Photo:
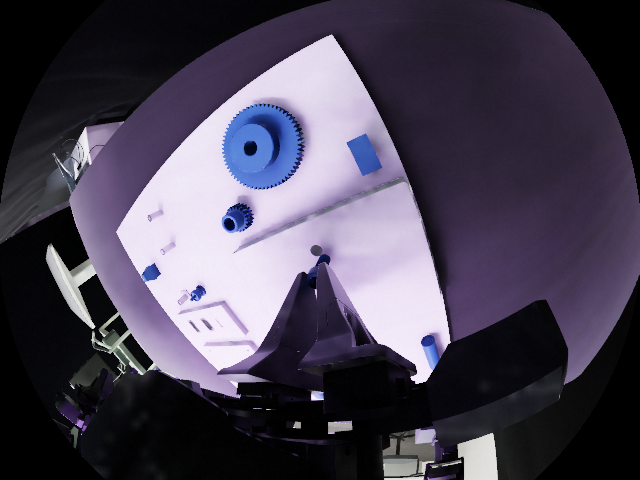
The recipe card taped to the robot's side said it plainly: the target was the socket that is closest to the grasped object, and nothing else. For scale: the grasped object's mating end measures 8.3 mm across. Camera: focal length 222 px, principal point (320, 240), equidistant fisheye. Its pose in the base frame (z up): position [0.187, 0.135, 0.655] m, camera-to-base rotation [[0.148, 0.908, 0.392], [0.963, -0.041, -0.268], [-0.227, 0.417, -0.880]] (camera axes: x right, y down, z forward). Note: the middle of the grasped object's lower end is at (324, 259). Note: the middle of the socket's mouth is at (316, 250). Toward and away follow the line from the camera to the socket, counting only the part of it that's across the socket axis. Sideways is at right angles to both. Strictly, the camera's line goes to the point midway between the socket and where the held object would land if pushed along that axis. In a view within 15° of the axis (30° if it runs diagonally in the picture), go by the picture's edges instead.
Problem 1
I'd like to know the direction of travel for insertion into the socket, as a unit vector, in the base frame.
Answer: [0.00, 0.00, -1.00]
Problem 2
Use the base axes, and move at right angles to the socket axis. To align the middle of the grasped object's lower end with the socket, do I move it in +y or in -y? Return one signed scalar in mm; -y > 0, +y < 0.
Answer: 5.8
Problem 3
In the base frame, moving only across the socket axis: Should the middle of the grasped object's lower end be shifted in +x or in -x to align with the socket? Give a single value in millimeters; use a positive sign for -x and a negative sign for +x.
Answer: 5.7
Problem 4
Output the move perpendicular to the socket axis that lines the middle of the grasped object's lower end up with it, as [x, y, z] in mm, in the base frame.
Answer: [-5.7, -5.8, 0.0]
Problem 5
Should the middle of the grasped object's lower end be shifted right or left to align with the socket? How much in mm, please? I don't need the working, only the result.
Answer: 7.9 mm left
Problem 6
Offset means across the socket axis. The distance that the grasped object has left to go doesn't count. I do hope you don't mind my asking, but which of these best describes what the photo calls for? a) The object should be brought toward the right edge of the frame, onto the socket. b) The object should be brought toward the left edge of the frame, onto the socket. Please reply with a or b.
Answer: b
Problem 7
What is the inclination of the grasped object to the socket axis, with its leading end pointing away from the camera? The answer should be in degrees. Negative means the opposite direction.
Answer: 1
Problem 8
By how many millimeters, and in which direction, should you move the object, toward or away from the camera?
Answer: 2.0 mm toward the camera
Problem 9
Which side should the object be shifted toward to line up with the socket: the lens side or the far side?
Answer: the lens side
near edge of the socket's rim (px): (318, 245)
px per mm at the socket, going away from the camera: 1.2
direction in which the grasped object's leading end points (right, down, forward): [0.23, -0.41, 0.89]
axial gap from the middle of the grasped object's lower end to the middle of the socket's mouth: 2.0 mm
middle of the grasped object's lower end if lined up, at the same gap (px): (315, 252)
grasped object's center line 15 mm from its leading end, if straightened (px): (320, 270)
